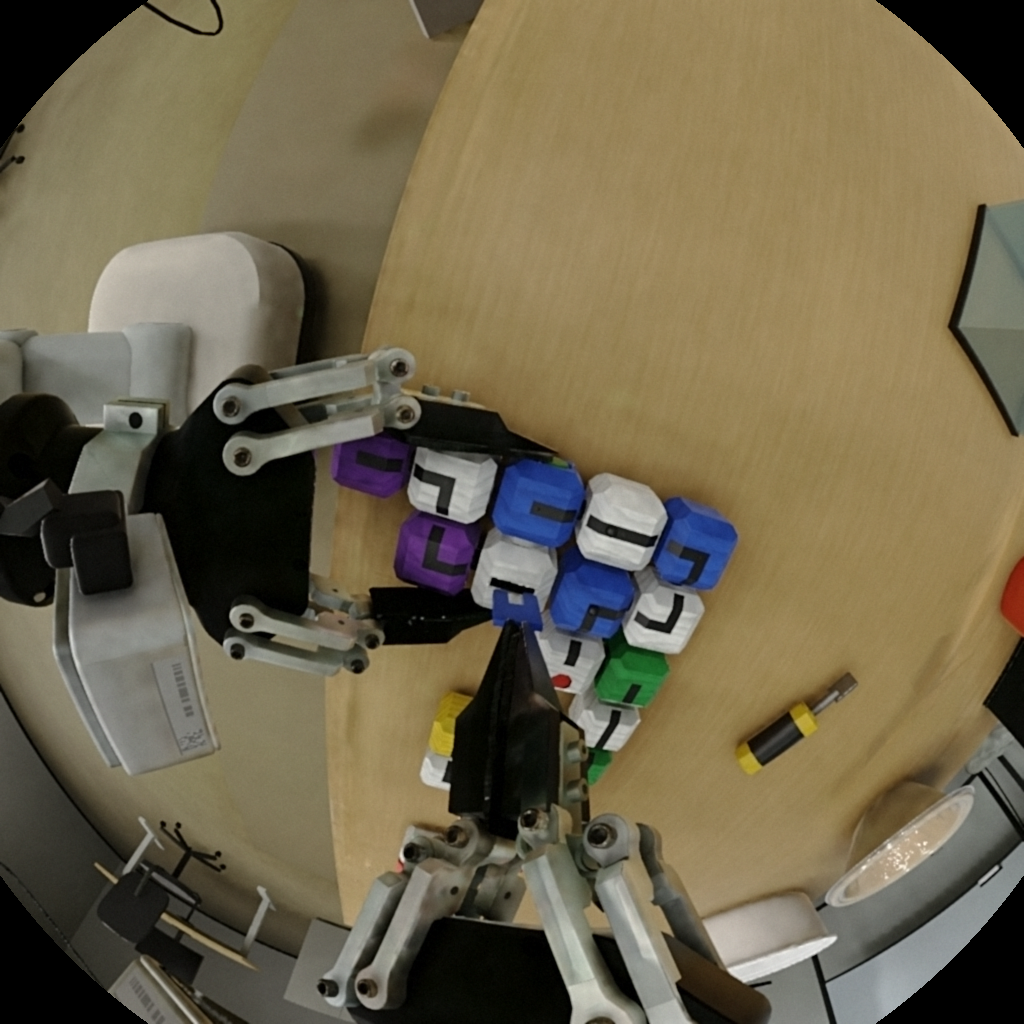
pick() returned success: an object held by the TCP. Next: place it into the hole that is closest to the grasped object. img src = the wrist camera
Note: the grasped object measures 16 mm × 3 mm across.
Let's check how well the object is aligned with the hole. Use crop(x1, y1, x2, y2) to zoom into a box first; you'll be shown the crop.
crop(470, 560, 570, 660)
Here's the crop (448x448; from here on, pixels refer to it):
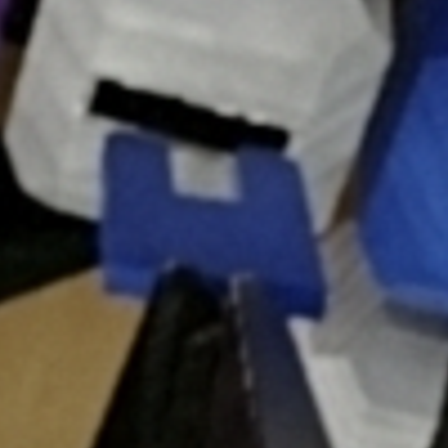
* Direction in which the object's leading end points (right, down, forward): [-0.06, -0.31, 0.95]

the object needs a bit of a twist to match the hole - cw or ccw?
cw

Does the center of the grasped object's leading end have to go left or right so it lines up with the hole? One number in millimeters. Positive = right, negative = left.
-0.9

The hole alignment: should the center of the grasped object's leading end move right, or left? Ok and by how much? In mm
Left, 0.9 mm
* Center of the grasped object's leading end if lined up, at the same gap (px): (186, 143)
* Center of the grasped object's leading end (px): (197, 145)

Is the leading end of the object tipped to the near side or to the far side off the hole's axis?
Far side

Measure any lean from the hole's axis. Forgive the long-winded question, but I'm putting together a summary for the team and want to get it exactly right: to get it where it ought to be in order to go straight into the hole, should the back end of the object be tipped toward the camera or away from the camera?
Away
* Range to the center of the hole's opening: 16.0 cm
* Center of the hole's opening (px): (189, 125)
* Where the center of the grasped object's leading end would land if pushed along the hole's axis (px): (200, 127)
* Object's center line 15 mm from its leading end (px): (210, 241)
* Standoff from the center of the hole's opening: 3.0 mm
